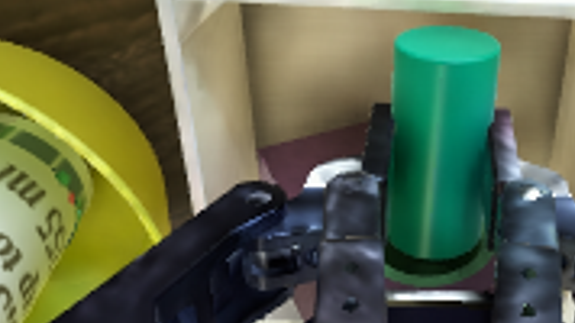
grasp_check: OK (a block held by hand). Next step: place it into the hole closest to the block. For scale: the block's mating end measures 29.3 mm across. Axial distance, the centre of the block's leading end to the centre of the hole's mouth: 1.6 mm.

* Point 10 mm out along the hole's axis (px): [428, 210]

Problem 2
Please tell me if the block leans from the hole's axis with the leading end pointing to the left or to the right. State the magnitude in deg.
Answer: Left, 0.1°
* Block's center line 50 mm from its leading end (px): [441, 78]
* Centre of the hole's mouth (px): [427, 236]

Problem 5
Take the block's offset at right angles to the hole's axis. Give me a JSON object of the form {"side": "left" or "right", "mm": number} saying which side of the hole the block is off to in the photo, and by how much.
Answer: {"side": "right", "mm": 2}

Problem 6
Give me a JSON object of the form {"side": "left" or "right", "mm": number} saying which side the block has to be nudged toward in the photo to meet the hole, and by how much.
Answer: {"side": "left", "mm": 2}
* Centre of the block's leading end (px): [434, 231]

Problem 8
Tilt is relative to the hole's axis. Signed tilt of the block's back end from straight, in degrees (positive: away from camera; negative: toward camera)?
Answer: +5.3°

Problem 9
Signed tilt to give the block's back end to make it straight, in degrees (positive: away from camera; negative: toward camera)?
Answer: -5.3°
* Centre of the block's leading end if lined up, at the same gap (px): [427, 232]
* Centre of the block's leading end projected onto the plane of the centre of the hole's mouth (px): [433, 235]
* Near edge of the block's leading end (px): [432, 261]
